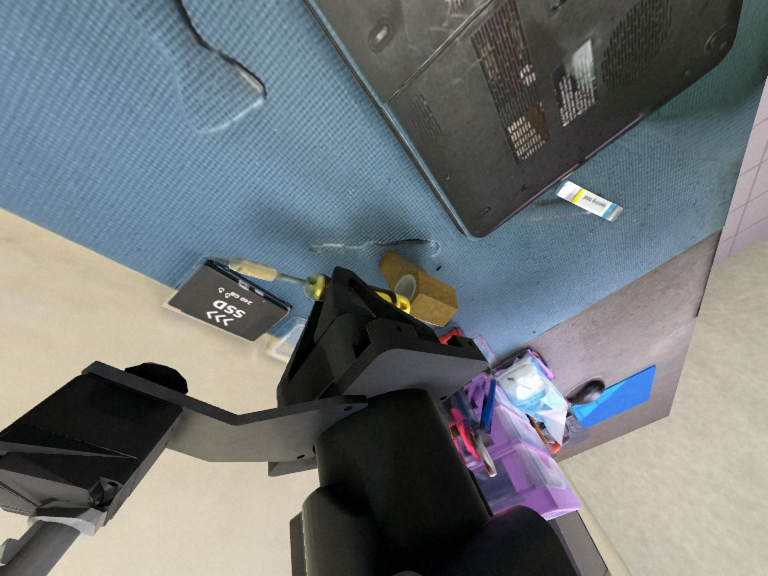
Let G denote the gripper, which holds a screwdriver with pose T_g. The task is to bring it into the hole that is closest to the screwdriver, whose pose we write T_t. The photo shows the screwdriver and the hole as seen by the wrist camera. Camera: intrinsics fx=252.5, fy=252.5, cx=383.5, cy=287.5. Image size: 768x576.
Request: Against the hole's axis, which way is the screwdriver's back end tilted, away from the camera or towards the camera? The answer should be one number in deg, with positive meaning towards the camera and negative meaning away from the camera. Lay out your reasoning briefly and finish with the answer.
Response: Leading end at (405, 309)
50 mm back along its center line: (356, 297)
If it were straight, that would be at (355, 290)
The difference has a component of 2.9 px towards the camera
At about 0.55 px/mm, that's 2.9 / 0.55 = 5.3 mm
Its back end leans asin(5.3 / 50) = 6° that way, so its leading end points away from the camera
Answer: 6

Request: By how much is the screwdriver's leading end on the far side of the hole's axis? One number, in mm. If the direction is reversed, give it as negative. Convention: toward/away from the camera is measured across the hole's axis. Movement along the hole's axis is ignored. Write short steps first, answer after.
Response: Leading end at (405, 309), hole at (404, 290)
Gap along the axis ≈ 2.8 mm
Pushed straight in, it lands at (408, 310)
Its miss has a component of 10.9 px towards the camera
Scale that way ≈ 0.65 px/mm
Offset = 10.9 / 0.65 = 16.8 mm
Answer: -16.8

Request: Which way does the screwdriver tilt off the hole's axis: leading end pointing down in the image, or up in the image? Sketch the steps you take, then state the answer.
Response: Leading end at (405, 309)
50 mm back along its center line: (356, 297)
If it were straight, that would be at (355, 290)
The difference has a component of 5.2 px down in the image
At about 1.33 px/mm, that's 5.2 / 1.33 = 3.9 mm
Its back end leans asin(3.9 / 50) = 4° that way, so its leading end points up in the image
Answer: Up
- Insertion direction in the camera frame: [0.81, 0.33, 0.49]
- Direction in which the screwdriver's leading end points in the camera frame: [0.78, 0.23, 0.58]
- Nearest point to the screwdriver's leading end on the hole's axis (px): (401, 289)
